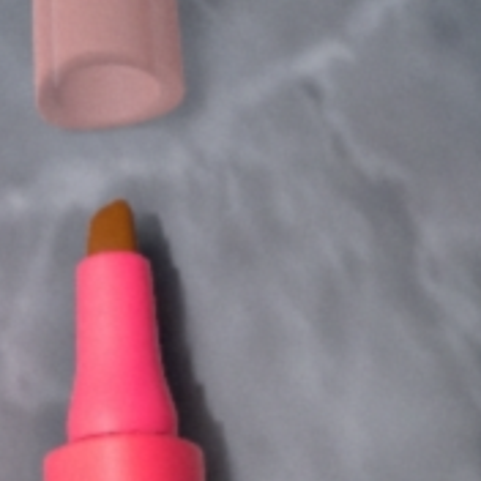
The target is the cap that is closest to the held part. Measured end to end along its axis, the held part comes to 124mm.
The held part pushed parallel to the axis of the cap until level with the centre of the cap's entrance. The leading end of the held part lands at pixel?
[108, 105]
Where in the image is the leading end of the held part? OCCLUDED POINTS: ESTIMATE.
[113, 199]
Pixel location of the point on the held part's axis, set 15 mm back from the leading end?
[121, 337]
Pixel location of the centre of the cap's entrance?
[106, 94]
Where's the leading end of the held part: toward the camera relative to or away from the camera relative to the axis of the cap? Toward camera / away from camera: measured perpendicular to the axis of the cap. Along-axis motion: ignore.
away
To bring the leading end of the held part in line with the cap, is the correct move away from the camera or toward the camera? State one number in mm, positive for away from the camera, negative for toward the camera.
-2.1
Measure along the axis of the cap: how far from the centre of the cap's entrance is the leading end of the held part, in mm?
10.8 mm
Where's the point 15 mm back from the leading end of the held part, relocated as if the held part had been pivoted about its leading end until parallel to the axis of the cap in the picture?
[122, 338]
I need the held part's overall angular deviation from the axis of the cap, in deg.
1
